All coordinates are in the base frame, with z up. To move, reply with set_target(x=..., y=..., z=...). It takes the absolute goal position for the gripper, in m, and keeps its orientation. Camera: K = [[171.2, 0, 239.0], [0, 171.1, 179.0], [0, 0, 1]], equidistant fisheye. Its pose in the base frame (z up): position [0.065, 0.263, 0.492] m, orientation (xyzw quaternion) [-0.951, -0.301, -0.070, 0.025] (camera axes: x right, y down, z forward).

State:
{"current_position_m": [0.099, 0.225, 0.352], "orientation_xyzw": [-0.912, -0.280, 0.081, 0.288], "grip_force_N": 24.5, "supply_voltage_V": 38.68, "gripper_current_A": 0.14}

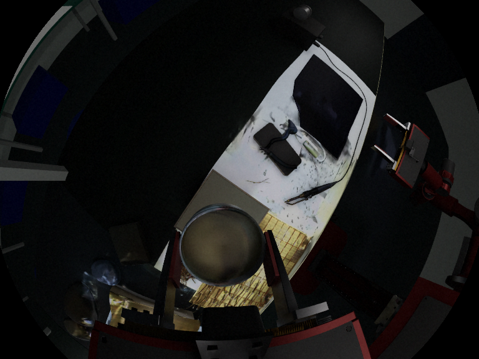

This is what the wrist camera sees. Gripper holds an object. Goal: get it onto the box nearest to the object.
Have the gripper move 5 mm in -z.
set_target(x=0.099, y=0.225, z=0.347)
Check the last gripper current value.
0.14 A
